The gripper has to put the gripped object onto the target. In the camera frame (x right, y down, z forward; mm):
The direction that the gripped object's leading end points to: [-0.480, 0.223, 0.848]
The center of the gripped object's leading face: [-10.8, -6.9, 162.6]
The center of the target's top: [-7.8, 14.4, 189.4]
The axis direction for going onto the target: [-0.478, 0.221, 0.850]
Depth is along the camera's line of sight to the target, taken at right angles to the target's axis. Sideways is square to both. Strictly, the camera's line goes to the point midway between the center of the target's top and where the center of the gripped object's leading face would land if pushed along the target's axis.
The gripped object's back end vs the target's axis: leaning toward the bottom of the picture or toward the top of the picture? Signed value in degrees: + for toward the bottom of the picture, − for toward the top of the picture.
-0.1

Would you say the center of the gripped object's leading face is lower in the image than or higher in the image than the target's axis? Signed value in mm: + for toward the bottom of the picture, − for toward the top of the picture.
-20.7

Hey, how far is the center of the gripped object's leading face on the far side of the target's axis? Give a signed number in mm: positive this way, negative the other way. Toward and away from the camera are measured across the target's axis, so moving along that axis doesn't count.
-8.7
